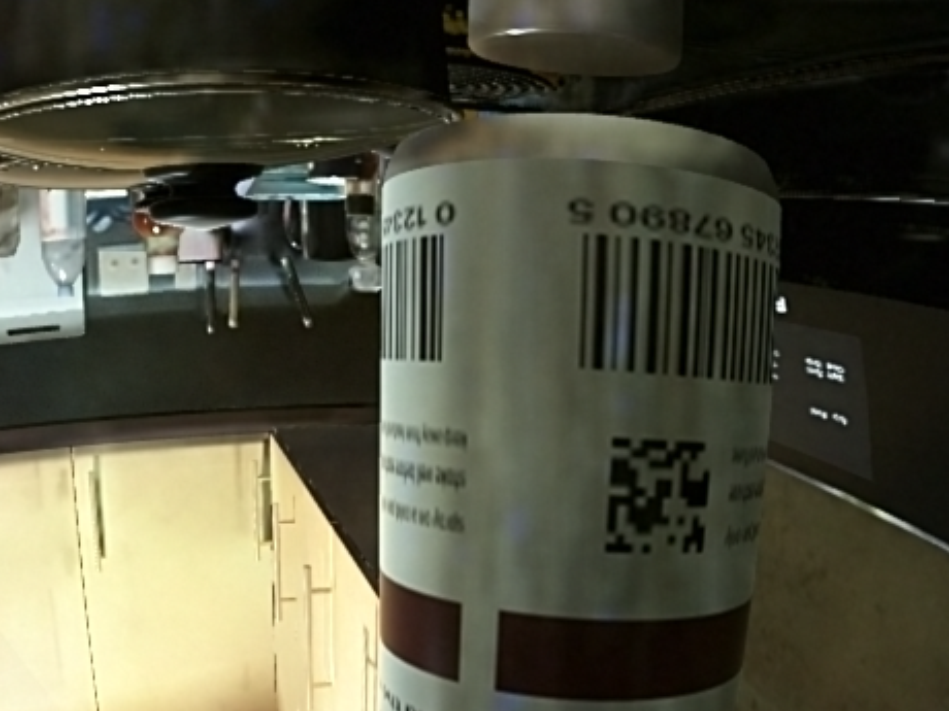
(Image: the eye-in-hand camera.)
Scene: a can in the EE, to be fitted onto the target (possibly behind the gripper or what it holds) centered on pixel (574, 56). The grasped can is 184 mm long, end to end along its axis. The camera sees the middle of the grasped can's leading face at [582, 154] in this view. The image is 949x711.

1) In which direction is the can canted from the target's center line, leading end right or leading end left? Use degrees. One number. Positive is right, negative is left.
-2
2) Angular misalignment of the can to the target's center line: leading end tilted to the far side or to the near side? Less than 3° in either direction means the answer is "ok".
Far side
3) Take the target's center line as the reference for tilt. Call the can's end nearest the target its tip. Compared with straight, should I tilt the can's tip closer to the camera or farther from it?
Closer to the camera.
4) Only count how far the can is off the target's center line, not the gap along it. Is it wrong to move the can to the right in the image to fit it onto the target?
Yes
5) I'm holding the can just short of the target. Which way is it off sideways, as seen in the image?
Right.
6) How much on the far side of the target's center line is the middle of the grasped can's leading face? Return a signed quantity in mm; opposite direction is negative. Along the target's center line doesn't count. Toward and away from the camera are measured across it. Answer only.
11.5
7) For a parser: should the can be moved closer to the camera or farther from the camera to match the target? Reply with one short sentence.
It should be moved closer to the camera.
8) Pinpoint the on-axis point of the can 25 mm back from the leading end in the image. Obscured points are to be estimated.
[578, 330]
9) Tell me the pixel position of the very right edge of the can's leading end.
[767, 171]
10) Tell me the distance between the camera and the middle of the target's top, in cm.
13.0 cm
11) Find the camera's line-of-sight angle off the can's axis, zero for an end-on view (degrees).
78
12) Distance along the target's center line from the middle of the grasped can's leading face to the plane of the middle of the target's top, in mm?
11.6 mm
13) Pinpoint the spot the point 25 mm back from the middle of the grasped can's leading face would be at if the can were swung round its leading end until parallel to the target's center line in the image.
[573, 330]
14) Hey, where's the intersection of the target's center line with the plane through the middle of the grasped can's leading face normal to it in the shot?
[571, 143]
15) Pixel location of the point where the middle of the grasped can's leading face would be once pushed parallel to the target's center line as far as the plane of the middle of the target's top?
[585, 75]
